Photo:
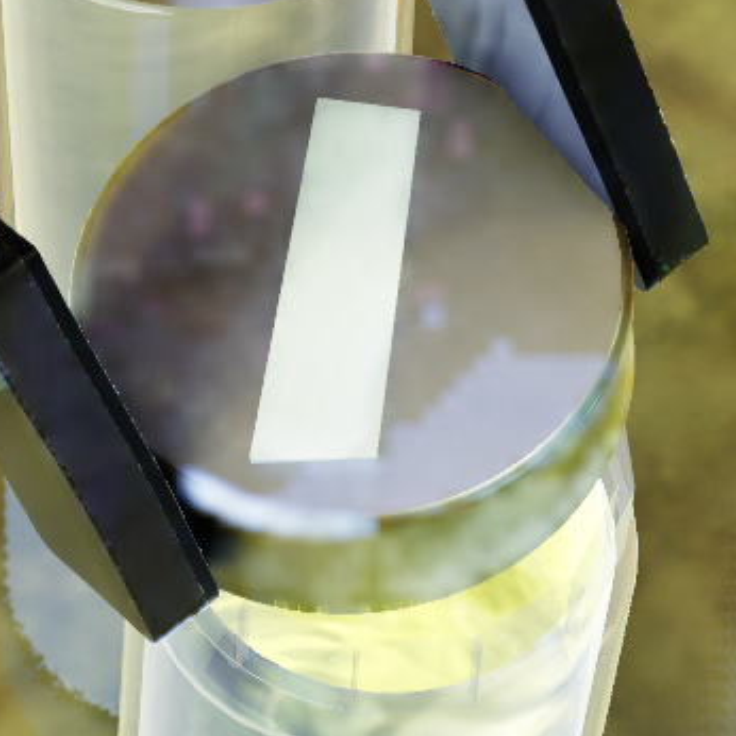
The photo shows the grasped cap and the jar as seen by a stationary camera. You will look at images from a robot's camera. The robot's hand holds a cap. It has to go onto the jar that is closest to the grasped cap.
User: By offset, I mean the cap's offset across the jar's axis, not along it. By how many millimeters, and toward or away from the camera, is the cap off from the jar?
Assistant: 4.7 mm away from the camera.

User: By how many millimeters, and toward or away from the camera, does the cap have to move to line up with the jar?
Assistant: 4.7 mm toward the camera.

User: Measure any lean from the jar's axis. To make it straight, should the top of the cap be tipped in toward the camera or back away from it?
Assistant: It should be tipped 4 degrees back away from the camera.

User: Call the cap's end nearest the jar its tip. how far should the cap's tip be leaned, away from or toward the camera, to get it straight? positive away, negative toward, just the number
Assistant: -4°

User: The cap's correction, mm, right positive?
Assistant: 3.7 mm

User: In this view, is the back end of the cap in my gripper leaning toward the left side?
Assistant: Yes

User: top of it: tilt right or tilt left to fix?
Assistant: right

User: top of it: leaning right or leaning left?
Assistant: left
